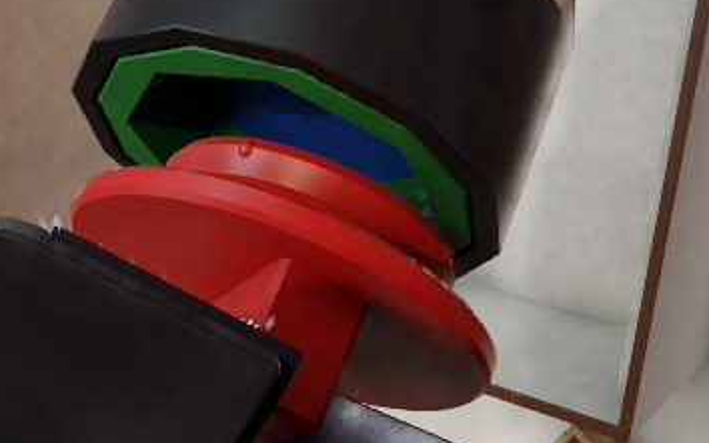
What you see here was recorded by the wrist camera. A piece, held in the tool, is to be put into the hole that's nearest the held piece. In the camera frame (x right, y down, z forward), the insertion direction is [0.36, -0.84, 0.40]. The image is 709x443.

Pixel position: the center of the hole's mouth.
(280, 171)

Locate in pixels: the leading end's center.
(311, 219)

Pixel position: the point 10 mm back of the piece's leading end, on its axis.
(283, 284)

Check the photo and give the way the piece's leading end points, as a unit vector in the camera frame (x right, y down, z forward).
[0.37, -0.85, 0.37]

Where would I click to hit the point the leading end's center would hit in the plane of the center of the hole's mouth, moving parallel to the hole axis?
(324, 188)

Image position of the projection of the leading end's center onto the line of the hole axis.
(267, 201)

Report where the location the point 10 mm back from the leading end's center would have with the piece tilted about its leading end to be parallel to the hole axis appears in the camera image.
(284, 284)

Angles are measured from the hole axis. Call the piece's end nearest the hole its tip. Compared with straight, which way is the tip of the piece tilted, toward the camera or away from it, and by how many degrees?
Toward the camera, 1.6°

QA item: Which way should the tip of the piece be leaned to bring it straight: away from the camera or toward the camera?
The tip should be leaned 1.6° away from the camera.

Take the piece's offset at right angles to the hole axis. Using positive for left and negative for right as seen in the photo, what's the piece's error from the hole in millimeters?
-6.3 mm

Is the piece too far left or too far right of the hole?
right

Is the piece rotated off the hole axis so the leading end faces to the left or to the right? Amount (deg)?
0.3° right
